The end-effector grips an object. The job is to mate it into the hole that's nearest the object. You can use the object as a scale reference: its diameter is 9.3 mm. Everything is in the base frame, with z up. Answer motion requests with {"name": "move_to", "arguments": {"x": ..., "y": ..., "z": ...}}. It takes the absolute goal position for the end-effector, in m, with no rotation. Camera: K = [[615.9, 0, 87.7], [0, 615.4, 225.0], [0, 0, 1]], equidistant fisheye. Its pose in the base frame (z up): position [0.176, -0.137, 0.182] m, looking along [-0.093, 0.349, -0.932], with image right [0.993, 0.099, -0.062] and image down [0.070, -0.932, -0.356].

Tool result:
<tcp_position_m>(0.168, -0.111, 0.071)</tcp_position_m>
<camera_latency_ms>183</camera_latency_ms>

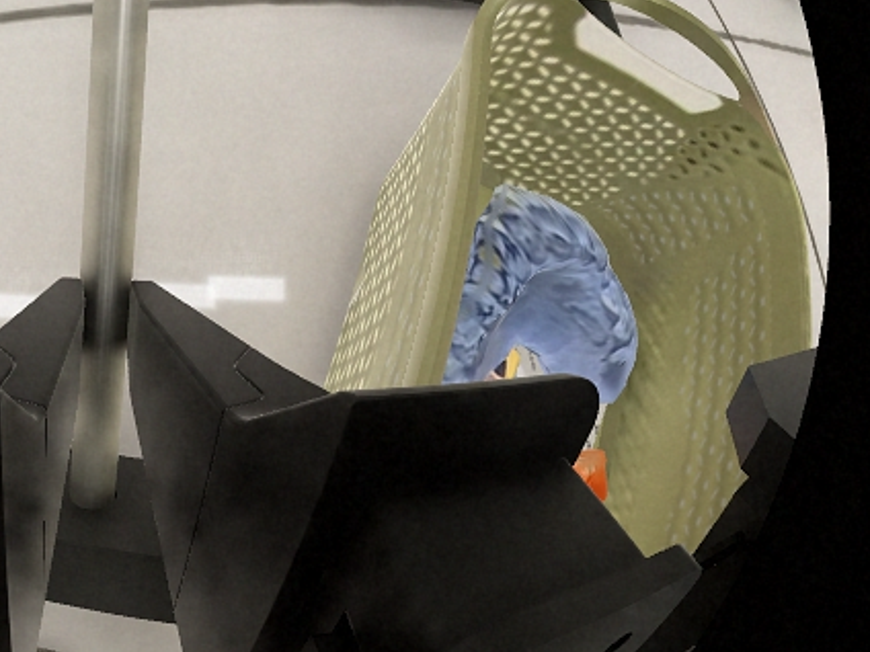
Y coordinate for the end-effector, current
-0.111

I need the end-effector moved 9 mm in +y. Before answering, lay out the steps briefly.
Now at (0.168, -0.111, 0.071)
Move by (0.000, 0.009, 0.000)
x: 0.168 + 0.000 = 0.168
y: -0.111 + 0.009 = -0.102
z: 0.071 + 0.000 = 0.071
Answer: {"name": "move_to", "arguments": {"x": 0.168, "y": -0.102, "z": 0.071}}
